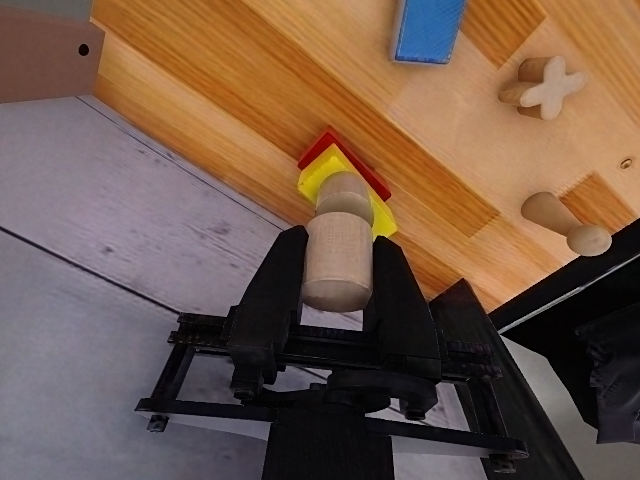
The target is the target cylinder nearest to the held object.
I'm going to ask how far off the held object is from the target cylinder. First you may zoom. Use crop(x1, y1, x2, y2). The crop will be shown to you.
crop(220, 150, 420, 350)
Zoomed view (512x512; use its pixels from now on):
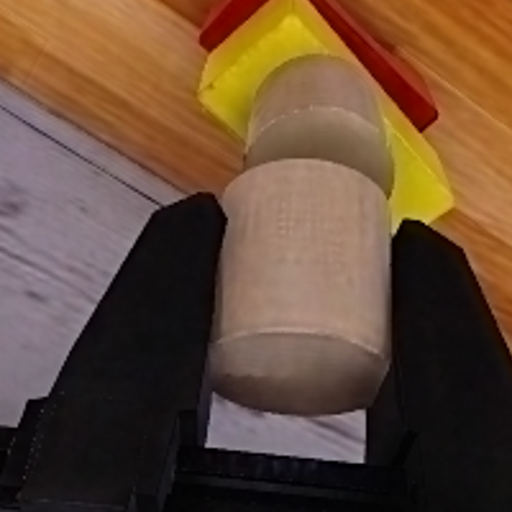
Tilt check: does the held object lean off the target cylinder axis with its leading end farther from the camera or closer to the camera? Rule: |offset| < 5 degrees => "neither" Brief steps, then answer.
Leading end at (304, 214)
30 mm back along its center line: (295, 379)
If it were straight, that would be at (305, 330)
The difference has a component of 58.2 px farther from the camera
At about 5.43 px/mm, that's 58.2 / 5.43 = 10.7 mm
Its tail end leans asin(10.7 / 30) = 21° that way, so its leading end points closer to the camera
=> Closer
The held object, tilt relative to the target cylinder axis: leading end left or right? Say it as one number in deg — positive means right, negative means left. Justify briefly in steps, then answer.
Leading end at (304, 214)
30 mm back along its center line: (295, 379)
If it were straight, that would be at (305, 330)
The difference has a component of 12.4 px left
At about 7.25 px/mm, that's 12.4 / 7.25 = 1.7 mm
Its tail end leans asin(1.7 / 30) = 3° that way, so its leading end points right
=> 3
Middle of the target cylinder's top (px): (318, 178)
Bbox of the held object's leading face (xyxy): [219, 155, 391, 262]
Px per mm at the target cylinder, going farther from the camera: 4.8
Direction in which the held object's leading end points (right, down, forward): [0.08, -0.80, 0.59]
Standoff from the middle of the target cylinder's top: 13.1 mm
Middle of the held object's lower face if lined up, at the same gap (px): (320, 214)
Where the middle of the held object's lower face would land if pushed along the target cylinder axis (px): (303, 178)
